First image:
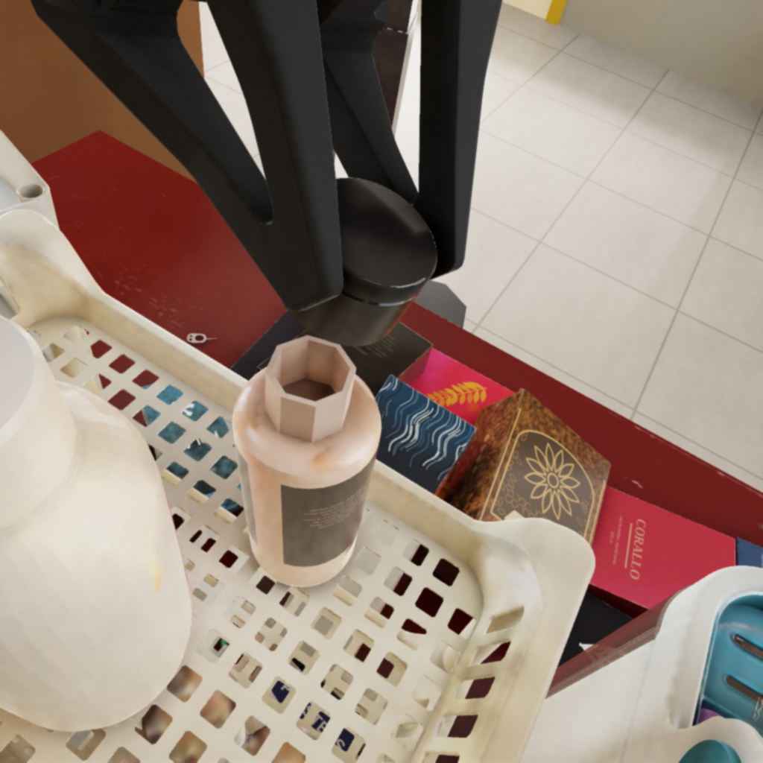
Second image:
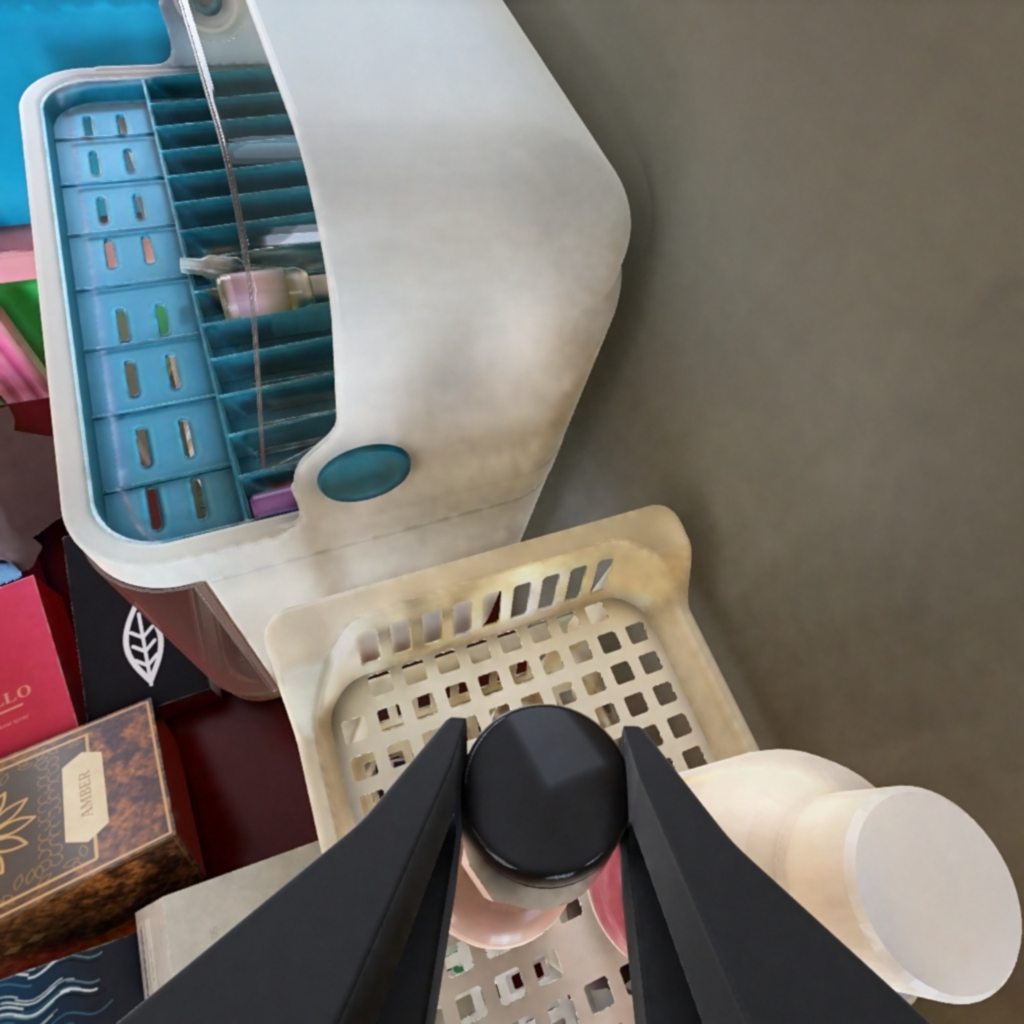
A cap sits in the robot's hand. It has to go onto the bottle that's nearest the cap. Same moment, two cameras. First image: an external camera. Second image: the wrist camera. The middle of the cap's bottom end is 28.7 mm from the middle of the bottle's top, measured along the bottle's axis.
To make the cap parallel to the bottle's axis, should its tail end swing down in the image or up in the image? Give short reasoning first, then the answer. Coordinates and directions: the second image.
Leading end at (536, 822)
10 mm back along its center line: (538, 804)
If it were straight, that would be at (549, 819)
The difference has a component of 15.9 px up in the image
At about 6.8 px/mm, that's 15.9 / 6.8 = 2.3 mm
Its tail end leans asin(2.3 / 10) = 13° that way, so its leading end points down in the image
Final answer: down

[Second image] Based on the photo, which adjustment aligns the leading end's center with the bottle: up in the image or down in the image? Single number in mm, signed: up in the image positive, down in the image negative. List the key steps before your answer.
Leading end at (536, 822), bottle at (519, 848)
Gap along the axis ≈ 28.7 mm
Pushed straight on, it lands at (510, 827)
Its miss has a component of 20.8 px up in the image
Scale that way ≈ 5.27 px/mm
Offset = 20.8 / 5.27 = 3.9 mm
Final answer: -3.9

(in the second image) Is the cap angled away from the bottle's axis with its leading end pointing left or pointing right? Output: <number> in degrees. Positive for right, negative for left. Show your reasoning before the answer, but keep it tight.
Leading end at (536, 822)
10 mm back along its center line: (538, 804)
If it were straight, that would be at (549, 819)
The difference has a component of 10.0 px left
At about 6.03 px/mm, that's 10.0 / 6.03 = 1.7 mm
Its tail end leans asin(1.7 / 10) = 10° that way, so its leading end points right
Final answer: +10
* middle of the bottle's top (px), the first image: (311, 369)
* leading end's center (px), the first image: (339, 291)
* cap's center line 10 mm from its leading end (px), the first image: (358, 259)
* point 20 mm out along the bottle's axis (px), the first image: (317, 311)
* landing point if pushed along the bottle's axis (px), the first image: (327, 377)

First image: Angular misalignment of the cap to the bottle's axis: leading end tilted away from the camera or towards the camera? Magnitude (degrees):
4° away

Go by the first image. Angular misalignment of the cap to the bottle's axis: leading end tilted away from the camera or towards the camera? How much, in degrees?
4° away
